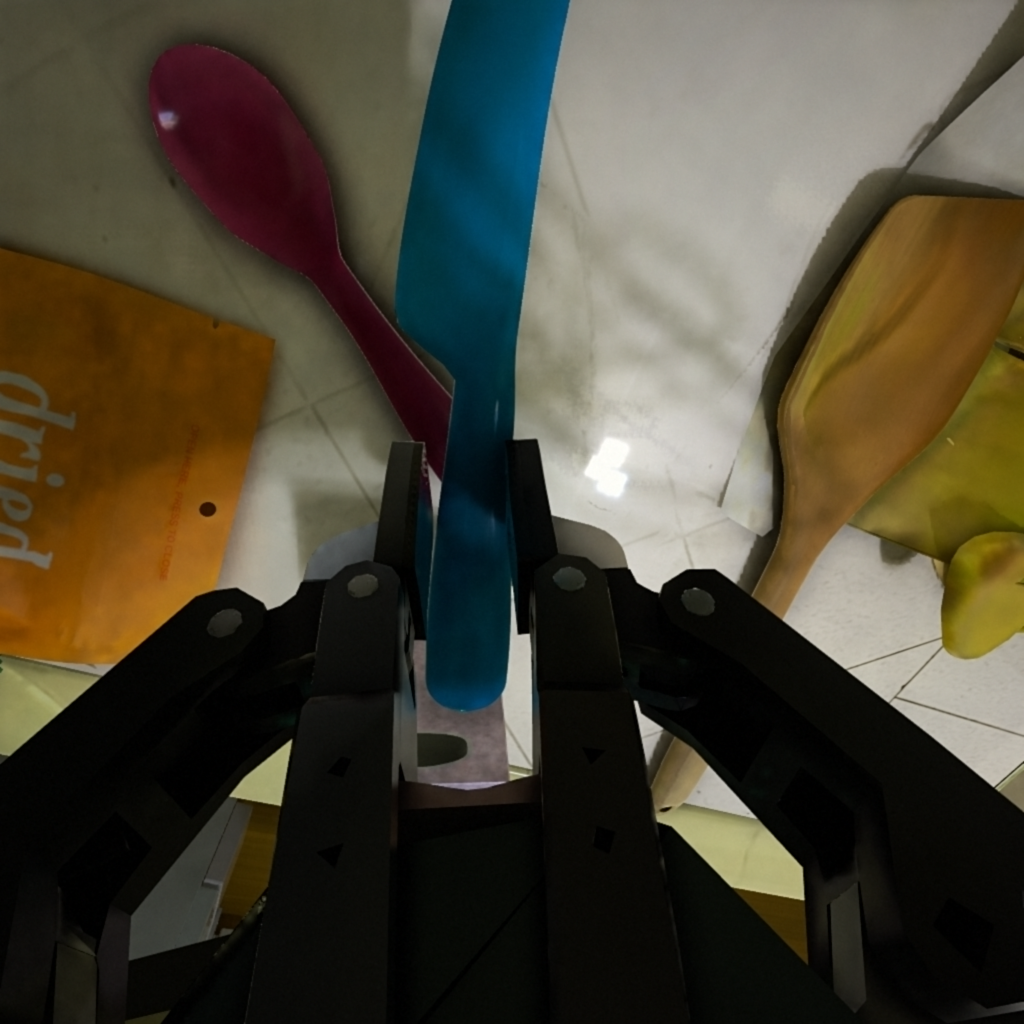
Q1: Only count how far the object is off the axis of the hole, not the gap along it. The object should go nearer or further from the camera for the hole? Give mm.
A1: Nearer, 4 mm.

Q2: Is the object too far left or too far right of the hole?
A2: right

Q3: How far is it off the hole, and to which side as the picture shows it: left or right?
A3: 13 mm to the right

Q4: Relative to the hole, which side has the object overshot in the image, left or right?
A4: Right

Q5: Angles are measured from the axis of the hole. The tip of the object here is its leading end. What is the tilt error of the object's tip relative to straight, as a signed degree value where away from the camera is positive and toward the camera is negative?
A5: +2.8°

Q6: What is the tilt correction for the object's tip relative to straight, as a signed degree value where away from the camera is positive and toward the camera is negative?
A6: -2.8°

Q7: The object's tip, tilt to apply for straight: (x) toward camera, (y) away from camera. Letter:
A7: x
